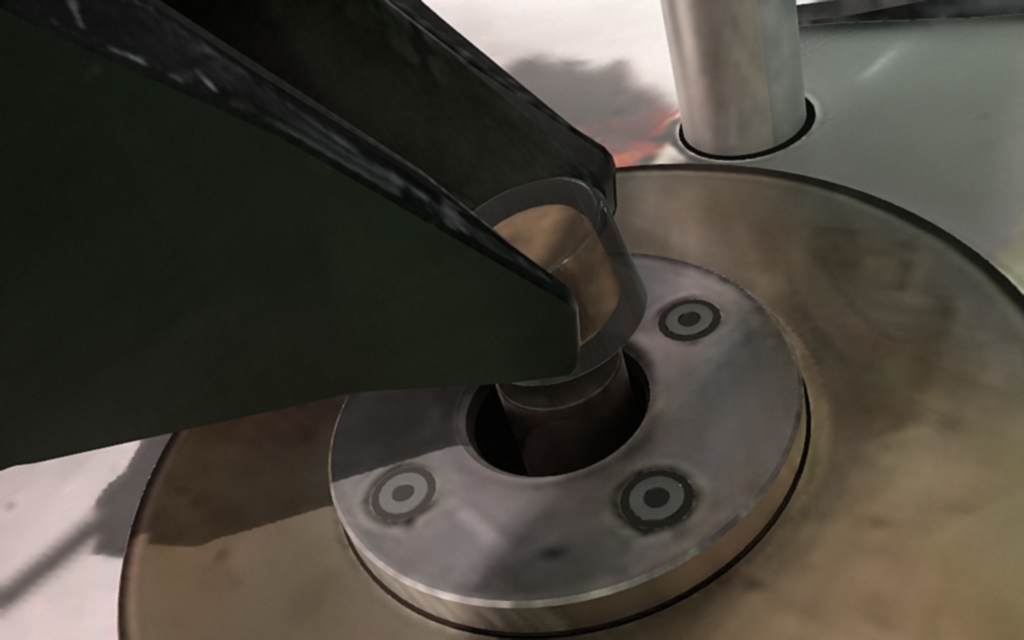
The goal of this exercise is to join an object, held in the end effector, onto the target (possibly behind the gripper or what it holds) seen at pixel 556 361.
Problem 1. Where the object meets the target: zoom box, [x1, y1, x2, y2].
[420, 160, 710, 450]
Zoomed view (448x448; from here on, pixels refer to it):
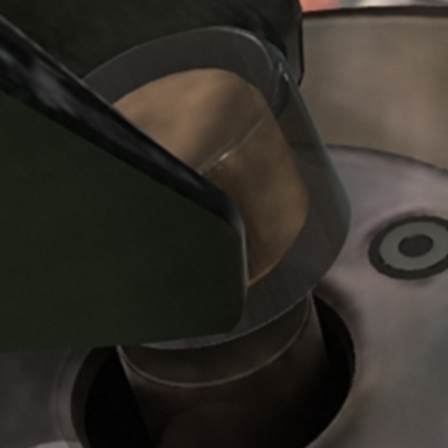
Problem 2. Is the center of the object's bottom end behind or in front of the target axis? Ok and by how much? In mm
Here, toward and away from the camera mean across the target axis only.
2.3 mm behind
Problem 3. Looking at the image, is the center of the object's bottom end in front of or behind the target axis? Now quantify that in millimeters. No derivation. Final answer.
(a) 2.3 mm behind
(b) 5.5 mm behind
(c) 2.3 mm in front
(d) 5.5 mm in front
a
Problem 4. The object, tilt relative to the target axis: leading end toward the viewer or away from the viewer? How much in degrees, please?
3 deg toward
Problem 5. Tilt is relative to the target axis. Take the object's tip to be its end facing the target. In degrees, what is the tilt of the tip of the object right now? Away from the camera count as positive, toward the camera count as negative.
-3°
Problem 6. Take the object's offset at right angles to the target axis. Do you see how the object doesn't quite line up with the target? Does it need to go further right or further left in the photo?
It needs to go further left.
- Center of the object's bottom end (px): (224, 253)
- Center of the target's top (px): (211, 311)
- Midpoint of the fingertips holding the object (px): (255, 75)
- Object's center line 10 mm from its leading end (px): (180, 171)
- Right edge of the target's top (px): (309, 282)
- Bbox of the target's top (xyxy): [113, 244, 310, 385]
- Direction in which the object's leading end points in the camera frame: [0.41, 0.71, 0.57]
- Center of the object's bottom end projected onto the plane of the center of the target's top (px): (234, 287)
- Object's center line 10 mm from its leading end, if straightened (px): (199, 167)
